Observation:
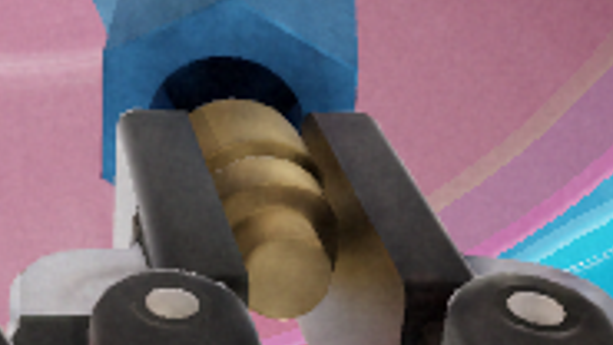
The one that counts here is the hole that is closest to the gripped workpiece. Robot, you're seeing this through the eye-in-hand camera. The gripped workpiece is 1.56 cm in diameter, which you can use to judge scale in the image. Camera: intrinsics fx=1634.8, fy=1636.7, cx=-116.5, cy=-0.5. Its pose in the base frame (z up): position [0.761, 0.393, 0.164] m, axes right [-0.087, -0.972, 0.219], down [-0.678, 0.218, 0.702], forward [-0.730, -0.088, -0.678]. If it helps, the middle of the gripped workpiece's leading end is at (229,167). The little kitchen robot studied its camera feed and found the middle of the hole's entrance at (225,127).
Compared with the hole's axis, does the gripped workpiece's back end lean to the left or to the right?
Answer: right

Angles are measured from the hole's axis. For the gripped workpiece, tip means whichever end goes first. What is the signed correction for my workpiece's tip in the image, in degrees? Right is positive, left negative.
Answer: 14°

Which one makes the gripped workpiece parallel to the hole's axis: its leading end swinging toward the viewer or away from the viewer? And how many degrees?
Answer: 6° toward

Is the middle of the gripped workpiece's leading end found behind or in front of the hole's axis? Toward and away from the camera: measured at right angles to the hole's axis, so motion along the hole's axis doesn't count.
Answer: behind

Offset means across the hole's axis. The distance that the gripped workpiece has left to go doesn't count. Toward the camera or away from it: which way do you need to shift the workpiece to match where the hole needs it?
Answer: Toward

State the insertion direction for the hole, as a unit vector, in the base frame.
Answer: [-0.40, -0.40, -0.83]

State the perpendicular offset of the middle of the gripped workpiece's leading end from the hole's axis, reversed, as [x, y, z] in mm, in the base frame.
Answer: [1.9, 0.4, -1.1]

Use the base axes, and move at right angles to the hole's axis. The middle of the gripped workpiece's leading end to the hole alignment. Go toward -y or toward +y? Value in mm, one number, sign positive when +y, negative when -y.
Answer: +0.4

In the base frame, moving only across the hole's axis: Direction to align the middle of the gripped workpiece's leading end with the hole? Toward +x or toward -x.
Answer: +x
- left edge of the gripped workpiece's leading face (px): (153,164)
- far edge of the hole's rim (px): (217,196)
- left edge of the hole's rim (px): (145,118)
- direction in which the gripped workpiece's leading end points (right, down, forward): [-0.01, -0.31, 0.95]
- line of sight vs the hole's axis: 28°
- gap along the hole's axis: 4.6 mm
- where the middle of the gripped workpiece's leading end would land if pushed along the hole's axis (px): (231,146)
